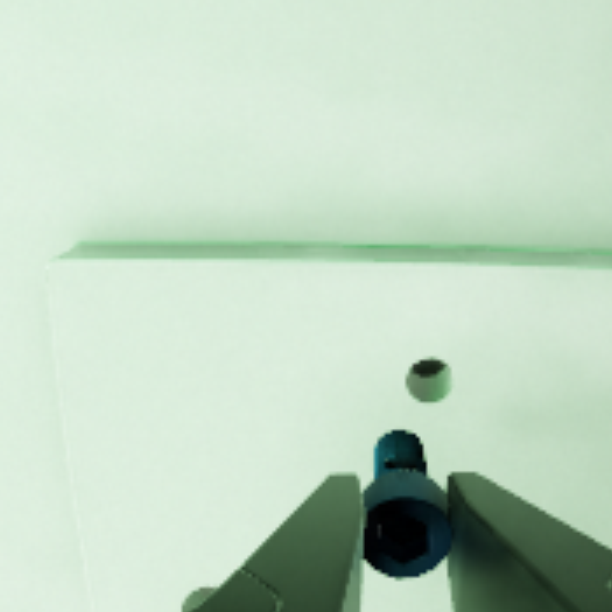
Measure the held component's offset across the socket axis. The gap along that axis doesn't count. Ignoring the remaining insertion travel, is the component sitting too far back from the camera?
Yes.
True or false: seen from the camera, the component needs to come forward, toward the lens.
True
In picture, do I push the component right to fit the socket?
Yes
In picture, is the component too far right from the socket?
No
